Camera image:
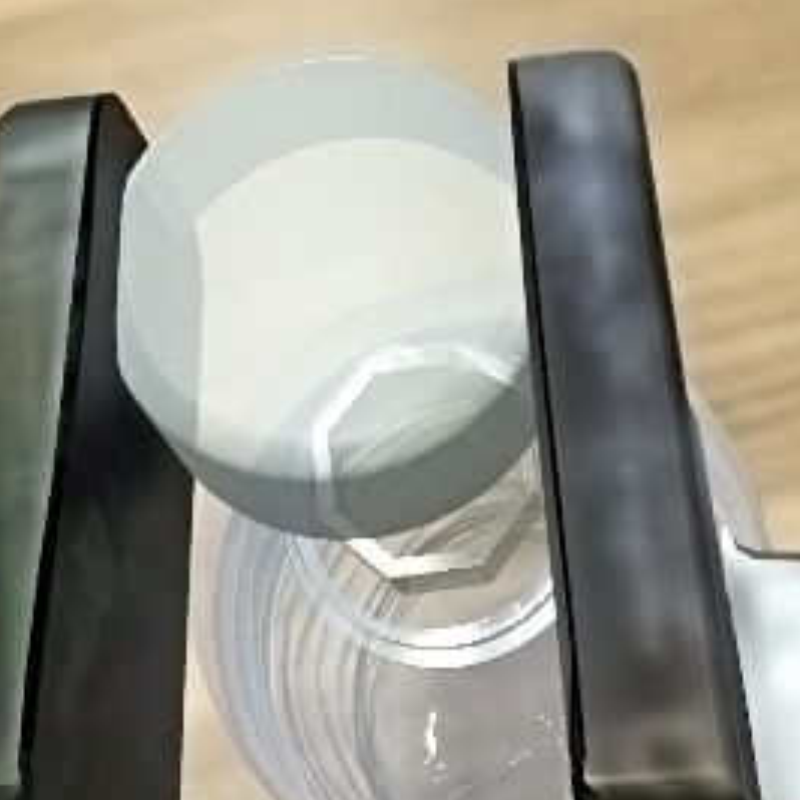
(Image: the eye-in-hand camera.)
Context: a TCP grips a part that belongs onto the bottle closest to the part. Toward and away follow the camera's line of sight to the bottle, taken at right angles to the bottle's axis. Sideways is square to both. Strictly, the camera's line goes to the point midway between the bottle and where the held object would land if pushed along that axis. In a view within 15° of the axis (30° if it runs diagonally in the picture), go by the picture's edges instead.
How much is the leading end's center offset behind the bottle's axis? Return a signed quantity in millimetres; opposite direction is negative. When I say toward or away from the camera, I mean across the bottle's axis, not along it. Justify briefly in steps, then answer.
Leading end at x=354, y=323, bottle at x=422, y=458
Gap along the axis ≈ 49.1 mm
Pushed straight on, it lands at x=452, y=519
Its miss has a component of 68.1 px toward the viewer
Scale that way ≈ 11.84 px/mm
Offset = 68.1 / 11.84 = 5.8 mm
So: -5.8
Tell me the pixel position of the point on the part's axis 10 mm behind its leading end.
x=323, y=247
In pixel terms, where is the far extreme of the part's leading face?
x=272, y=160
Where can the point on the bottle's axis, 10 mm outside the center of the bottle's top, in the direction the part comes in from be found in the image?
x=405, y=425
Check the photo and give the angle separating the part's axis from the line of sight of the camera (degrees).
26°
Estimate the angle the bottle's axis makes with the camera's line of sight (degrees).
17°
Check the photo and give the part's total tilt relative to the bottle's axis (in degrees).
5°
